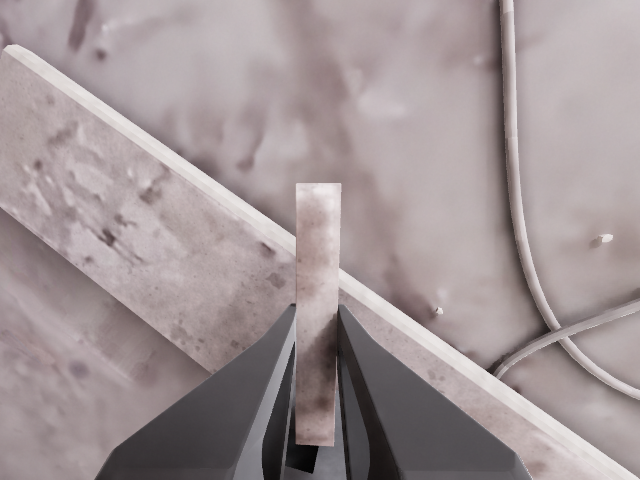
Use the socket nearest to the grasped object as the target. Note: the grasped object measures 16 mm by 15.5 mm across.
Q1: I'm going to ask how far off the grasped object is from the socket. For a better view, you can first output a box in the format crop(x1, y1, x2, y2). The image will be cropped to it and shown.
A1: crop(200, 230, 450, 480)
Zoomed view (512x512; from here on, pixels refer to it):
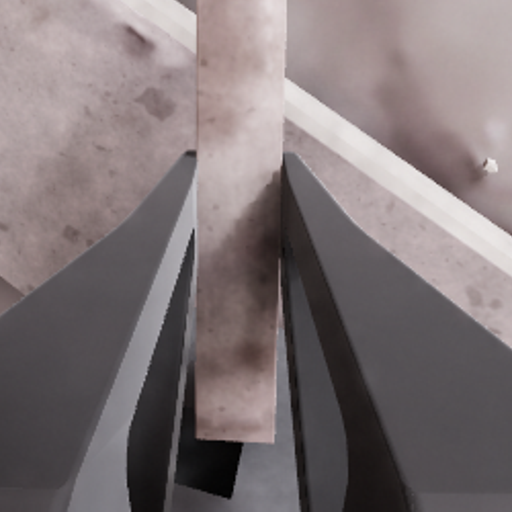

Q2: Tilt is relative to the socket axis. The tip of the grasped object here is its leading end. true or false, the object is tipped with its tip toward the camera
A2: true

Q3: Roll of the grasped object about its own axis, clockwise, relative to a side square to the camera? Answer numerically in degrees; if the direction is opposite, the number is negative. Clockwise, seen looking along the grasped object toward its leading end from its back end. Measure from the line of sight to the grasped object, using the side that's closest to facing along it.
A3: +2

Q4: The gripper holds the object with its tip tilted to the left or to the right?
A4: The tip is tilted to the right.

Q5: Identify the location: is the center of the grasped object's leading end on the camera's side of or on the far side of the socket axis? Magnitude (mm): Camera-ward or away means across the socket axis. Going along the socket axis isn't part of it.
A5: 3 mm to the far side

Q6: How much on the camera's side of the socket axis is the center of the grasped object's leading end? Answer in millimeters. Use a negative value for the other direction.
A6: -3

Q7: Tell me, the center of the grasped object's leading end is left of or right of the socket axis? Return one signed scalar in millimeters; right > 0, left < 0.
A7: +7

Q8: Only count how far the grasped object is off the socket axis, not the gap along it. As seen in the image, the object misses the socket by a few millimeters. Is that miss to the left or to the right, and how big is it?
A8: To the right, 7 mm

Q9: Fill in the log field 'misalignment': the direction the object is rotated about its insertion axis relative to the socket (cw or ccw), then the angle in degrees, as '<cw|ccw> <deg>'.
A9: ccw 9

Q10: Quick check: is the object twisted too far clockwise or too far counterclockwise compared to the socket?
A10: counterclockwise
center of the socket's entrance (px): (200, 447)
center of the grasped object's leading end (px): (236, 410)
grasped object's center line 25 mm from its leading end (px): (238, 305)
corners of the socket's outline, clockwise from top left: (173, 403), (247, 423), (231, 499), (147, 475)
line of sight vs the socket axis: 39°
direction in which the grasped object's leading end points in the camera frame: [-0.02, 0.99, 0.17]
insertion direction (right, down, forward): [-0.11, 0.96, 0.24]
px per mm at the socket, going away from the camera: 4.5
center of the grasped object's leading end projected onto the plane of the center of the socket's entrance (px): (232, 440)
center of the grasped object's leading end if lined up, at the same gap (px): (203, 417)
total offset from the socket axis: 7 mm
